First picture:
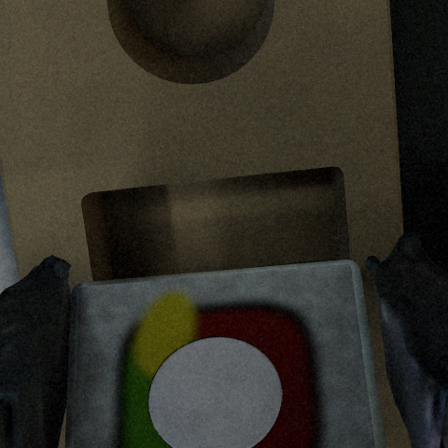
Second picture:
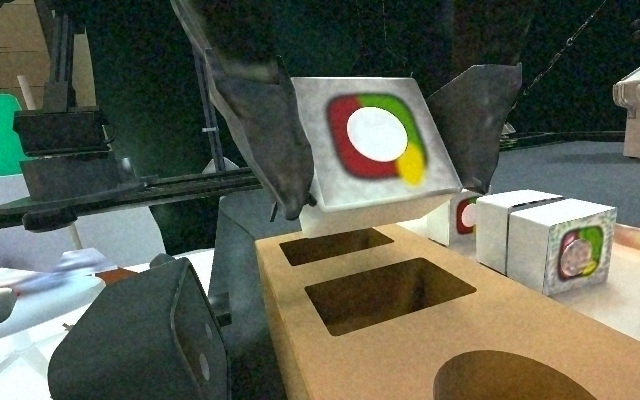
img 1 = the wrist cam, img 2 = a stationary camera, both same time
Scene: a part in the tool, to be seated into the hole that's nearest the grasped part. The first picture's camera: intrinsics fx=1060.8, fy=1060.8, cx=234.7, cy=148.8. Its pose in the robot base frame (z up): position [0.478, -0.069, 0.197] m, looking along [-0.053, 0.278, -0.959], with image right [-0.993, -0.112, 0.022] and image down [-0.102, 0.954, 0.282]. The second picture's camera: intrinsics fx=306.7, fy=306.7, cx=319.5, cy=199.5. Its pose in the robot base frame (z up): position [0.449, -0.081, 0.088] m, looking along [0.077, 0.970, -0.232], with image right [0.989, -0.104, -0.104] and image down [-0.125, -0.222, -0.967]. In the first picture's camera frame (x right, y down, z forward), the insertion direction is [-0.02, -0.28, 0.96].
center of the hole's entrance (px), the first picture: (219, 253)
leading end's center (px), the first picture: (221, 309)
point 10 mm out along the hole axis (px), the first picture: (220, 278)
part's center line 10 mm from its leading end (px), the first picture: (224, 375)
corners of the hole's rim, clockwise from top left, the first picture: (79, 192), (343, 165), (354, 310), (101, 336)
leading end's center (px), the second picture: (381, 216)
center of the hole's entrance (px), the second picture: (386, 288)
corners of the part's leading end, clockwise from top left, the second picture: (320, 213), (467, 190), (422, 219), (303, 240)
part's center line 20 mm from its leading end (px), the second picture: (359, 149)
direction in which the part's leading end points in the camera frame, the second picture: [0.23, 0.91, -0.34]
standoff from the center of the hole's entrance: 0.0206 m
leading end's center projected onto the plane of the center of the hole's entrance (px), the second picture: (385, 289)
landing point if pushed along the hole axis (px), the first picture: (220, 252)
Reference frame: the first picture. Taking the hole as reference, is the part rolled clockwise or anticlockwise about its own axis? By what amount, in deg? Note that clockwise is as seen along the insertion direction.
0 degrees
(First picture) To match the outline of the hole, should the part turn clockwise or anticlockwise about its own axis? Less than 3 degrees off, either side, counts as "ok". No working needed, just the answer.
ok
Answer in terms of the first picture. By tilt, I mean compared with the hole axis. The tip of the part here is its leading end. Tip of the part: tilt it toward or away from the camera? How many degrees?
Away, 34°
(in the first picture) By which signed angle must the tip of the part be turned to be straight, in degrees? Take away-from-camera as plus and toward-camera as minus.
+34°
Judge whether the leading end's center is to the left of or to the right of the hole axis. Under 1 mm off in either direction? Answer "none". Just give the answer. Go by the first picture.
none
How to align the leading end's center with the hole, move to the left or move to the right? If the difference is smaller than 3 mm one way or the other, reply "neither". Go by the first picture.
neither
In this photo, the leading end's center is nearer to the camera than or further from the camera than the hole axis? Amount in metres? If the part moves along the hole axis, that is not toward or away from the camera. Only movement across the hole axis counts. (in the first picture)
0.0001 m nearer
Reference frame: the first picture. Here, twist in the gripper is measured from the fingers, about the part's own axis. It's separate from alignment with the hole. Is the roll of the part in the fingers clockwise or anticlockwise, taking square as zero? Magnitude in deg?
3 degrees anticlockwise
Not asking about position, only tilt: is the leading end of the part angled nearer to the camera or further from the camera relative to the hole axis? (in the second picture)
nearer
